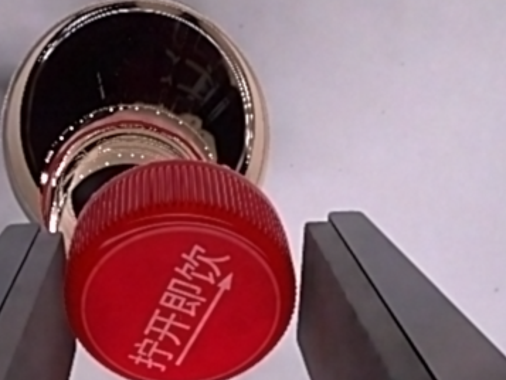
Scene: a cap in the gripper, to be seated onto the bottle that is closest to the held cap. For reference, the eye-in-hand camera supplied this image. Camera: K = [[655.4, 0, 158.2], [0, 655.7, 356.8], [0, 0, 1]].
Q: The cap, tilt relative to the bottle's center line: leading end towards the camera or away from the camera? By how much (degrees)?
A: towards, 12°
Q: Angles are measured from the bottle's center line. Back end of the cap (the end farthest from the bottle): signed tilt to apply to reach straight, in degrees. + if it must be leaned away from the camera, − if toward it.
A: -12°
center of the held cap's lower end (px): [178, 257]
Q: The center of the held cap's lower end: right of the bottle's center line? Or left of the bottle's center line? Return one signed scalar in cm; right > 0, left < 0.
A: 0.7
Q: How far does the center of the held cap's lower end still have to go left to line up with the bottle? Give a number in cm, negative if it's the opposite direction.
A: 0.7
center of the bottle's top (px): [128, 235]
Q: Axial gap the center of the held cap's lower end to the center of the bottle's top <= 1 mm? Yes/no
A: no
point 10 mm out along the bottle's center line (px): [125, 258]
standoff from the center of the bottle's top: 1.2 cm
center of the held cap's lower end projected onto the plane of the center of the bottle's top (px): [175, 230]
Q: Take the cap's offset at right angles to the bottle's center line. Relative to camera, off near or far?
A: Near
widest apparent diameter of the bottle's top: 163 px
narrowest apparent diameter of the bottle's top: 154 px
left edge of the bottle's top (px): [46, 234]
